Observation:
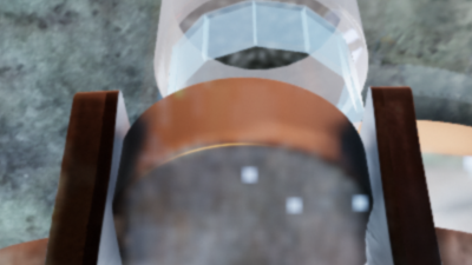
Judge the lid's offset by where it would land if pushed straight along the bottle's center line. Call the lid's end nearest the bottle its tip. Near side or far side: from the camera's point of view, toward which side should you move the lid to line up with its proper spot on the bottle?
Near side
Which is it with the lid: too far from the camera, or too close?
Too far from the camera, 1.4 mm.
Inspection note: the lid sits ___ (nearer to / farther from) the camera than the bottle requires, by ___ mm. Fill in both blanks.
Farther from, 1.4 mm
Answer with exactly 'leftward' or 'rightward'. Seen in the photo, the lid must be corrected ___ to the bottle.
rightward
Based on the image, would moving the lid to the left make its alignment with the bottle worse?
Yes
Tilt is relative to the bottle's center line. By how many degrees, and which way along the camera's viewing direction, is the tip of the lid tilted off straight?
2° away from the camera
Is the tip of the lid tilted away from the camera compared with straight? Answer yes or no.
yes
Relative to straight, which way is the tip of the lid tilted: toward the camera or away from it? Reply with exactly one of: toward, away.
away
